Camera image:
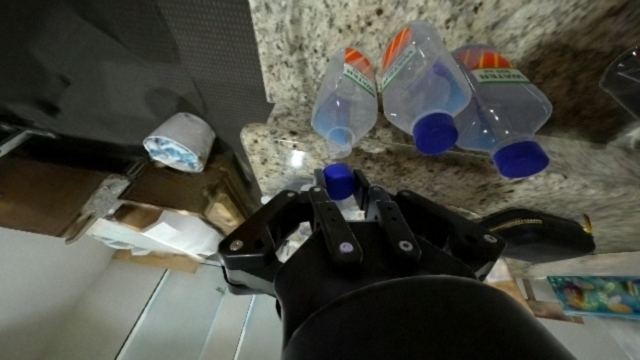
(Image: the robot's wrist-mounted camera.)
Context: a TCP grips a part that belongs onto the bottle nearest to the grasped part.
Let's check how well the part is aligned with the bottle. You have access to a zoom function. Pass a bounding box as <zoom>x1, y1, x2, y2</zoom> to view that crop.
<zoom>290, 120, 390, 220</zoom>
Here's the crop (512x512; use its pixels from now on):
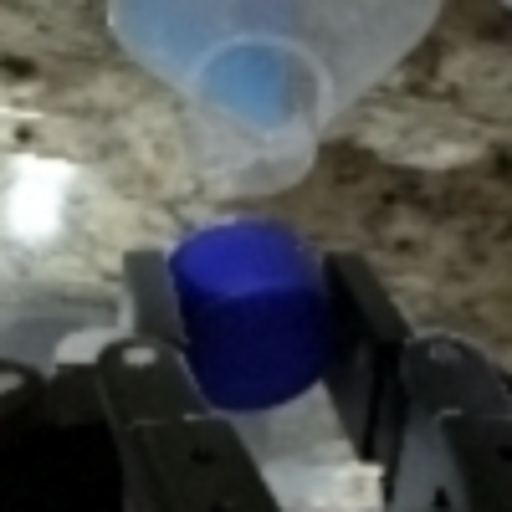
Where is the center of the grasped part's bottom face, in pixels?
x=238, y=290
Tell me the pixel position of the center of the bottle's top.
x=248, y=151
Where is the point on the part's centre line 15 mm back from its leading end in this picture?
x=249, y=343
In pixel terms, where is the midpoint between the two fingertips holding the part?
x=236, y=299
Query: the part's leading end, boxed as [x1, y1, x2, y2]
[154, 220, 322, 353]
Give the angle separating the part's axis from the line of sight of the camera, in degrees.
38 degrees
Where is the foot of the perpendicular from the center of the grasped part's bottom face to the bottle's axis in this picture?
x=236, y=259
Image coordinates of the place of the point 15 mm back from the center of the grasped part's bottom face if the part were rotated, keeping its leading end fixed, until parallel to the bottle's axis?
x=230, y=359
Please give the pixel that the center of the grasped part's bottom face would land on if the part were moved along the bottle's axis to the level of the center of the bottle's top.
x=250, y=184
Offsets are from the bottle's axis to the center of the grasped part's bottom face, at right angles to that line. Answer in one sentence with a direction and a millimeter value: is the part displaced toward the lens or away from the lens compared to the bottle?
It is displaced 9 mm away from the lens.
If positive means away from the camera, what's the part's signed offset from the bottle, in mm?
+9 mm
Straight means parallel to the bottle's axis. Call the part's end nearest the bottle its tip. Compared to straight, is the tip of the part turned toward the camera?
No
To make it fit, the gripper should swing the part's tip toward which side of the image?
Right
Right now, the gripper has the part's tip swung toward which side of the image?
Left
